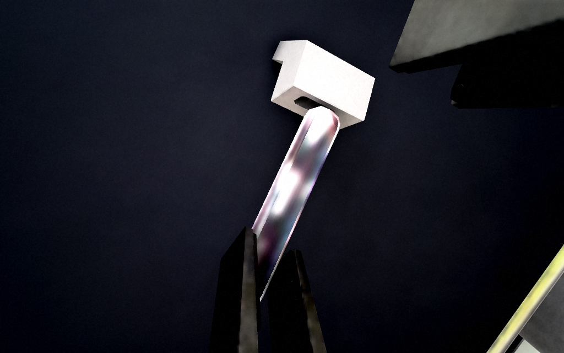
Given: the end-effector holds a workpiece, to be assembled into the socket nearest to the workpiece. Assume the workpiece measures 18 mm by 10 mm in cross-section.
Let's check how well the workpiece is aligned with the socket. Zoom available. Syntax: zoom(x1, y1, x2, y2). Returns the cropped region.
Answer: zoom(230, 50, 430, 250)
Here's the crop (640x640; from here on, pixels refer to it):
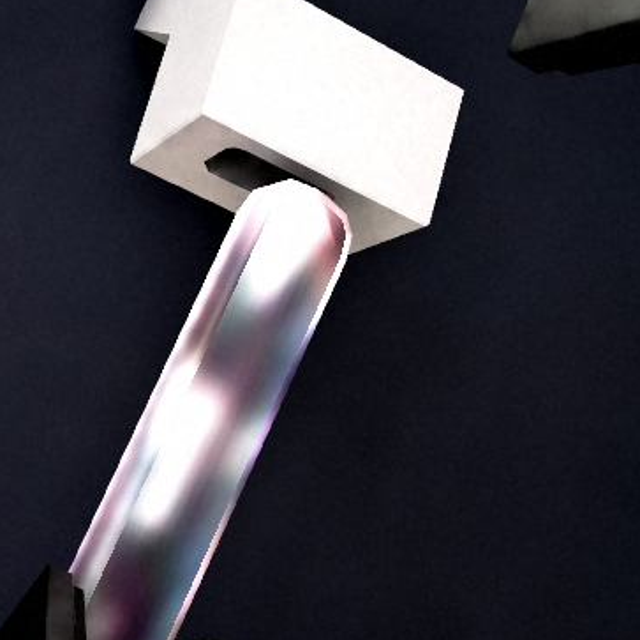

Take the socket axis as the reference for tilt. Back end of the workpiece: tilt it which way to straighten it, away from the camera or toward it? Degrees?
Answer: Toward the camera, 4°

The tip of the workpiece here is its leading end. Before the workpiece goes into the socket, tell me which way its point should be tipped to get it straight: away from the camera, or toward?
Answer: Away

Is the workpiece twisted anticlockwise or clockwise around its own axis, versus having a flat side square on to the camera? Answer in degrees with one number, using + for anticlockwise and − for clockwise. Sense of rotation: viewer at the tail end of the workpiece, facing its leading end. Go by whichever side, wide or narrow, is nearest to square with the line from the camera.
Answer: -23

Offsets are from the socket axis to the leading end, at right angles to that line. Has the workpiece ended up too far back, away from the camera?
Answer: No

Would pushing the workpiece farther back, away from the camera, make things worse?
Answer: No

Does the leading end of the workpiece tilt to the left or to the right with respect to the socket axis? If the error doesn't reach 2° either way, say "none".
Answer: right

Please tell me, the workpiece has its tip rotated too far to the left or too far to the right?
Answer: Too far to the right.

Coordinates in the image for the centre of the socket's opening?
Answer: (268, 182)

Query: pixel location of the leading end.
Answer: (311, 193)

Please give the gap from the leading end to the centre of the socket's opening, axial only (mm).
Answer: 3.1

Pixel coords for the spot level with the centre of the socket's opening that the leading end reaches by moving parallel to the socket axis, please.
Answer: (316, 176)

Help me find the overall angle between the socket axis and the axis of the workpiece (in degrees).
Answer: 9
